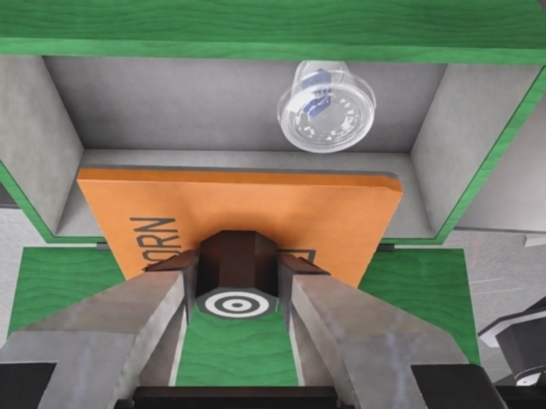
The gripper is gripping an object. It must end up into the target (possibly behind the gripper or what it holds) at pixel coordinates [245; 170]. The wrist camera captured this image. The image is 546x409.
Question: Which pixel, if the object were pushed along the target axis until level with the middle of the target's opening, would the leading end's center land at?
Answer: [246, 173]

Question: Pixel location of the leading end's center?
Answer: [245, 232]

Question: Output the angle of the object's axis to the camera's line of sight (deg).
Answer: 58

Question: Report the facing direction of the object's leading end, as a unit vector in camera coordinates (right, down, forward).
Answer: [-0.01, -0.81, 0.59]

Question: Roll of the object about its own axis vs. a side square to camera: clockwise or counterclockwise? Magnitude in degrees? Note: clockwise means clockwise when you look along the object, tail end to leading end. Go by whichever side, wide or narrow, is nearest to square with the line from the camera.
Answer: 1 degree counterclockwise

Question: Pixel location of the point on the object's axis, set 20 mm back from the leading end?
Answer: [243, 279]

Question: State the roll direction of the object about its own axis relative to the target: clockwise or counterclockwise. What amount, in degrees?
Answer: 1 degree clockwise

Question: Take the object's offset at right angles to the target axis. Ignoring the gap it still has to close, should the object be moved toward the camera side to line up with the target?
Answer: Yes

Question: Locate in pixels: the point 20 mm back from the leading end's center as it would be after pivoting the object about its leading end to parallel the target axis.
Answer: [243, 278]

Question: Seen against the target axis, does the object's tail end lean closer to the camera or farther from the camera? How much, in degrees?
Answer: 1 degree farther
